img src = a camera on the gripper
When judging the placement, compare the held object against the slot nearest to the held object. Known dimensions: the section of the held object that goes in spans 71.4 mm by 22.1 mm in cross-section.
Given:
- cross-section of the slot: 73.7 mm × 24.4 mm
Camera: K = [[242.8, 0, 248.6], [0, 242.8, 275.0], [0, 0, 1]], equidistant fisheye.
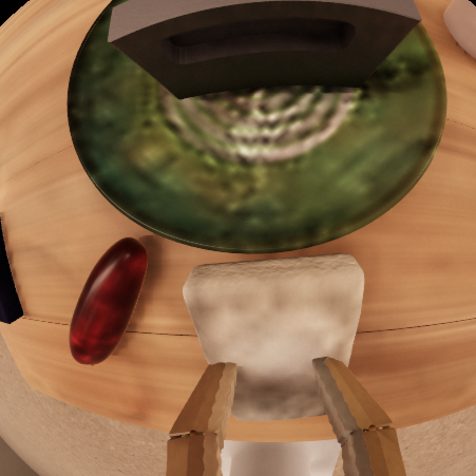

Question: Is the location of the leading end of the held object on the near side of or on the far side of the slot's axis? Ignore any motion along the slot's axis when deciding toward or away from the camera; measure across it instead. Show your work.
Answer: Leading end at (272, 265), slot at (258, 37)
Gap along the axis ≈ 91.8 mm
Pushed straight in, it lands at (251, 40)
Its miss has a component of 3.0 px to the far side
Scale that way ≈ 1.34 px/mm
Offset = 3.0 / 1.34 = 2.2 mm
Answer: far side
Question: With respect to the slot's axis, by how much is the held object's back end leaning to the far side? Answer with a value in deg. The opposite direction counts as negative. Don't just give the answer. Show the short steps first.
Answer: Leading end at (272, 265)
50 mm back along its center line: (278, 353)
If it were straight, that would be at (277, 368)
The difference has a component of 12.6 px to the far side
At about 1.28 px/mm, that's 12.6 / 1.28 = 9.8 mm
Its back end leans asin(9.8 / 50) = 11° that way, so its leading end points to the near side
Answer: 11
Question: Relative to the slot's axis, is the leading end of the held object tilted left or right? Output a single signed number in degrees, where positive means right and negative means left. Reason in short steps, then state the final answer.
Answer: Leading end at (272, 265)
50 mm back along its center line: (278, 353)
If it were straight, that would be at (277, 368)
The difference has a component of 1.5 px right
At about 2.06 px/mm, that's 1.5 / 2.06 = 0.7 mm
Its back end leans asin(0.7 / 50) = 1° that way, so its leading end points left
Answer: -1
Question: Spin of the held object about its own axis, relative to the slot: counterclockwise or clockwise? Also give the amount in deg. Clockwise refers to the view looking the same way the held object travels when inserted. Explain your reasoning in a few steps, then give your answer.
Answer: Across its leading end, its midline runs from (188, 272) to (357, 259)
Matched to the slot, that would run from (188, 271) to (358, 260)
So it's rolled about 1° clockwise
Answer: clockwise, 1°
